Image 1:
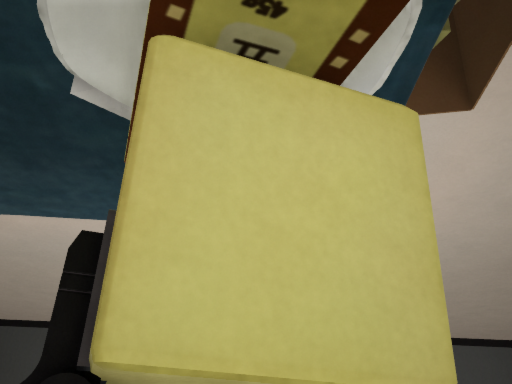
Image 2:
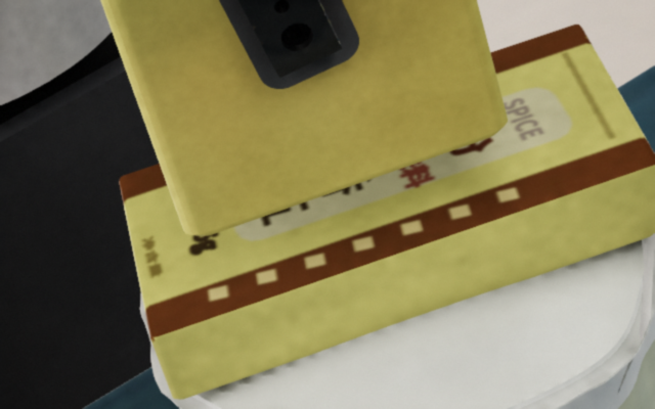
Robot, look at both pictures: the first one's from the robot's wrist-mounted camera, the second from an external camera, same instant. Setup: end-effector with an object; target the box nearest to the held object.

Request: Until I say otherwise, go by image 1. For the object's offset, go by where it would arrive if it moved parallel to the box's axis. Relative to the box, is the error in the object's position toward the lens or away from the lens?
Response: Toward the lens
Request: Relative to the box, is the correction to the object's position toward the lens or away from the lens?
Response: Away from the lens
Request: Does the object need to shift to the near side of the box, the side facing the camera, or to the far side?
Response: far
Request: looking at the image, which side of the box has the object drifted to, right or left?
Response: right
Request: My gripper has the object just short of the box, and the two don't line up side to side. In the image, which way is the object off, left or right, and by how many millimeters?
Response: Right, 8.9 mm
